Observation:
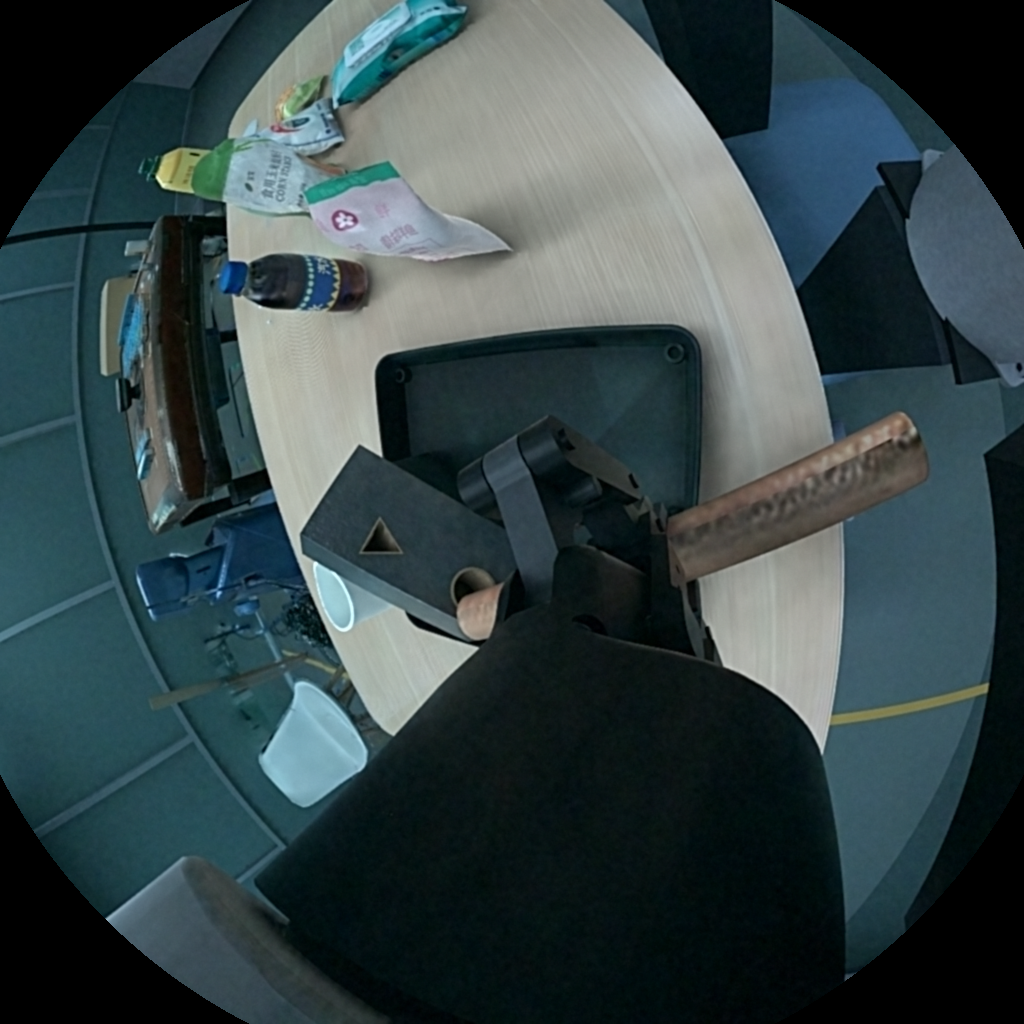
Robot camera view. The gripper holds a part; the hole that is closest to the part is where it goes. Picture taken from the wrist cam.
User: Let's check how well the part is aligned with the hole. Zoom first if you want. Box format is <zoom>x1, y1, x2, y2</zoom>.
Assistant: <zoom>380, 530, 530, 680</zoom>
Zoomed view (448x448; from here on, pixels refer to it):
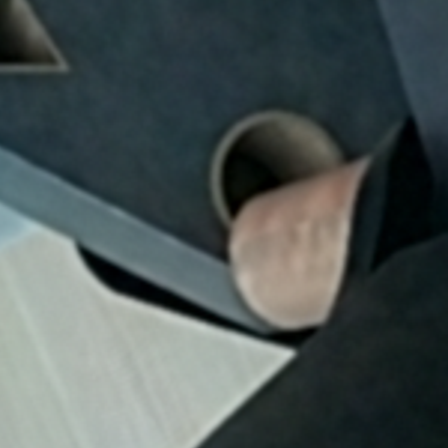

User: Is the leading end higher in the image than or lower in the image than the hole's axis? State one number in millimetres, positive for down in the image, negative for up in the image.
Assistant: 15.2

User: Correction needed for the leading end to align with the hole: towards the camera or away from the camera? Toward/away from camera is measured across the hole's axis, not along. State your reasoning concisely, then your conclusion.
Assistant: Leading end at (281, 261), hole at (282, 183)
Gap along the axis ≈ 15.1 mm
Pushed straight in, it lands at (255, 269)
Its miss has a component of 57.1 px towards the camera
Scale that way ≈ 4.22 px/mm
Offset = 57.1 / 4.22 = 13.5 mm
Final answer: away

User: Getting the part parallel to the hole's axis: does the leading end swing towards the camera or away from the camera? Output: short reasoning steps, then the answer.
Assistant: If it were straight, the part would be seen about 23° from end-on
It's seen about 43° from end-on
Its rear end leans 43 - 23 = 20° away from the camera, so its leading end points towards the camera
Final answer: away

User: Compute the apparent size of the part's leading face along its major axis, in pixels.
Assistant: 138 px

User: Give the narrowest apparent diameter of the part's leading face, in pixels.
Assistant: 101 px

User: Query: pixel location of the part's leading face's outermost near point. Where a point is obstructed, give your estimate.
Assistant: (232, 283)

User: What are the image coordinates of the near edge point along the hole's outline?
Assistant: (224, 205)

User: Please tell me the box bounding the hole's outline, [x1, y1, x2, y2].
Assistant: [219, 120, 342, 248]

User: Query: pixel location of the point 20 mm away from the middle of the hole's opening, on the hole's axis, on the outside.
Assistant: (317, 166)

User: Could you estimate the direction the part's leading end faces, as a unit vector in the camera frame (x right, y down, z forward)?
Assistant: [-0.71, 0.37, 0.59]

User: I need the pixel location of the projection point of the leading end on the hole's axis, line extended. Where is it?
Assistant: (308, 171)

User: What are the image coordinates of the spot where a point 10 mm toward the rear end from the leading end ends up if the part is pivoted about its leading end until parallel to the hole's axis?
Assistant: (299, 255)
